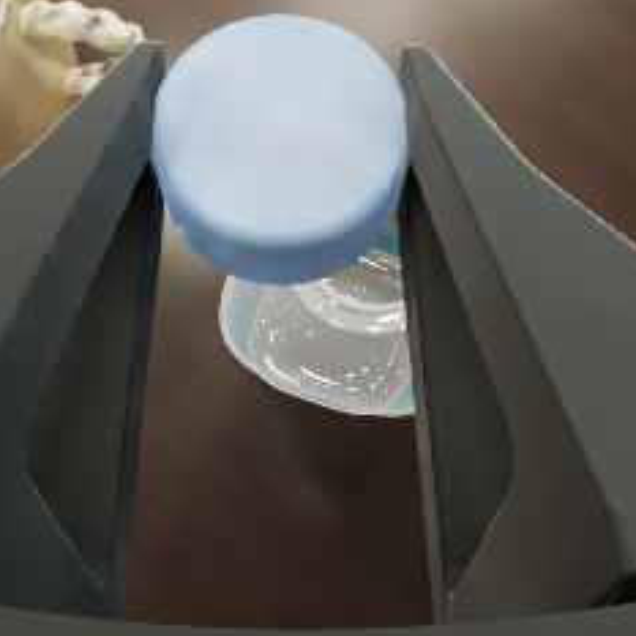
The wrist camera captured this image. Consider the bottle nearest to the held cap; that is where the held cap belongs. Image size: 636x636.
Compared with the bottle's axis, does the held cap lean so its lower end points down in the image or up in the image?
down
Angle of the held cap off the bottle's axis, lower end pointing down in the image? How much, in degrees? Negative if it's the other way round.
7
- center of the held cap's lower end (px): (281, 173)
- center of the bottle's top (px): (379, 229)
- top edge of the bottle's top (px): (378, 152)
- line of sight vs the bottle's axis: 13 deg
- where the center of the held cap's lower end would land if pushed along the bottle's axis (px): (285, 232)
